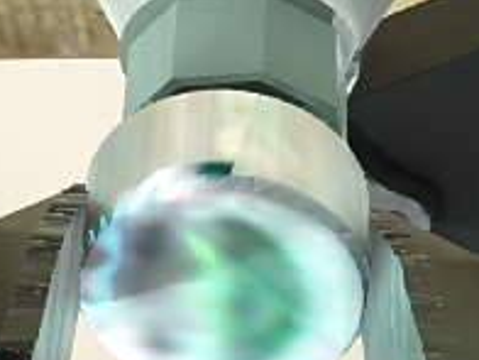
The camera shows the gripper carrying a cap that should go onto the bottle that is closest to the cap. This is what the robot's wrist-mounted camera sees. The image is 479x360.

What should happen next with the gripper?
Tilt the cap's back end 13 degrees away from the camera, pivoting on its leading end. Move the cap 0.19 cm away from the camera. Then push it straight on.
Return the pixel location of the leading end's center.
(225, 200)
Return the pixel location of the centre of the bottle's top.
(235, 142)
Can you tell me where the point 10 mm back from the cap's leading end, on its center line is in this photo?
(222, 265)
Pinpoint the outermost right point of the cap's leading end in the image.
(371, 208)
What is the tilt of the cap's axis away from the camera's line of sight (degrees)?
41 degrees
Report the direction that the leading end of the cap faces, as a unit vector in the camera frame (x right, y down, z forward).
[0.08, -0.62, 0.78]
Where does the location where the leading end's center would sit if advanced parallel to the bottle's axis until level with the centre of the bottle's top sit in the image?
(229, 132)
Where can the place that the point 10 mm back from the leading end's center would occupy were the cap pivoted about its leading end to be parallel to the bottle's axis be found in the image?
(221, 280)
